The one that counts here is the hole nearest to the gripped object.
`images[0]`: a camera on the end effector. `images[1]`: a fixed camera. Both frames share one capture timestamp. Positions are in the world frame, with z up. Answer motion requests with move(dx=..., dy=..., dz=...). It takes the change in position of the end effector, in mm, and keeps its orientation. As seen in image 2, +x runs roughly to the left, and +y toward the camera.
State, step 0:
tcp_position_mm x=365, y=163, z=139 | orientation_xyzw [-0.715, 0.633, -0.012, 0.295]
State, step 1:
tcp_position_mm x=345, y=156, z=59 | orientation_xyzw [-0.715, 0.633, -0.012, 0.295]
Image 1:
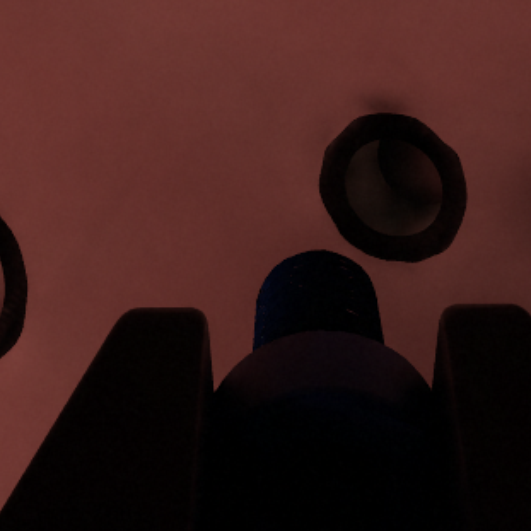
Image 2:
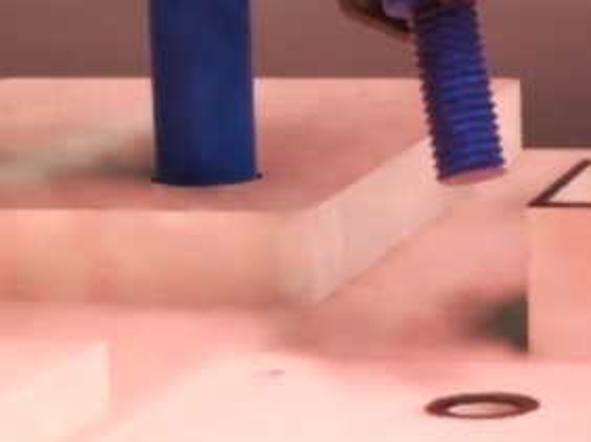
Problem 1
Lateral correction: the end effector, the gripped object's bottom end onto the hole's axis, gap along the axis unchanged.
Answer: move(dx=0, dy=2, dz=0)

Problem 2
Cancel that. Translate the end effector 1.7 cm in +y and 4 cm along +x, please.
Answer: move(dx=40, dy=17, dz=0)

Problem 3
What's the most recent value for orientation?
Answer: [-0.715, 0.633, -0.012, 0.295]
